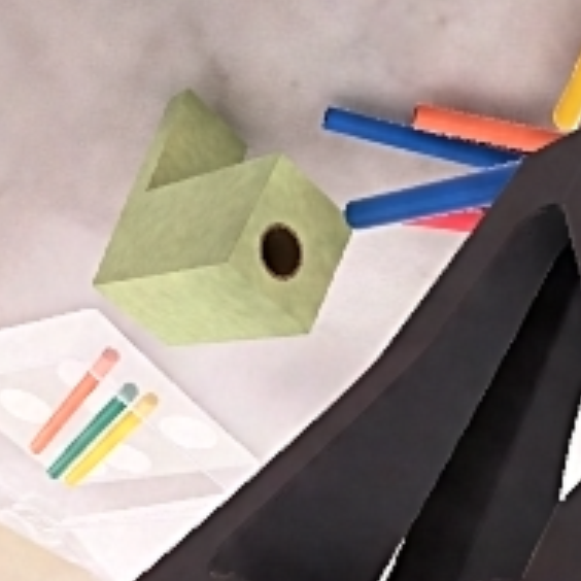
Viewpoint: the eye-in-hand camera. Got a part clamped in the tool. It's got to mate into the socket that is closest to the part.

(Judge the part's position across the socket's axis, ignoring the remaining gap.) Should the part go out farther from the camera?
No

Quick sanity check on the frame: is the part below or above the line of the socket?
Above

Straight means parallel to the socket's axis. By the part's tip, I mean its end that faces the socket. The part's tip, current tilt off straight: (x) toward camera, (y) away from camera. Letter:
y

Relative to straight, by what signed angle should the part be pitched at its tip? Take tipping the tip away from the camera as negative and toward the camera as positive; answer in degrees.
+12°

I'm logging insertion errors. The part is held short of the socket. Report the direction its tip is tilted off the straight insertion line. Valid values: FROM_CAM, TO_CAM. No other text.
FROM_CAM
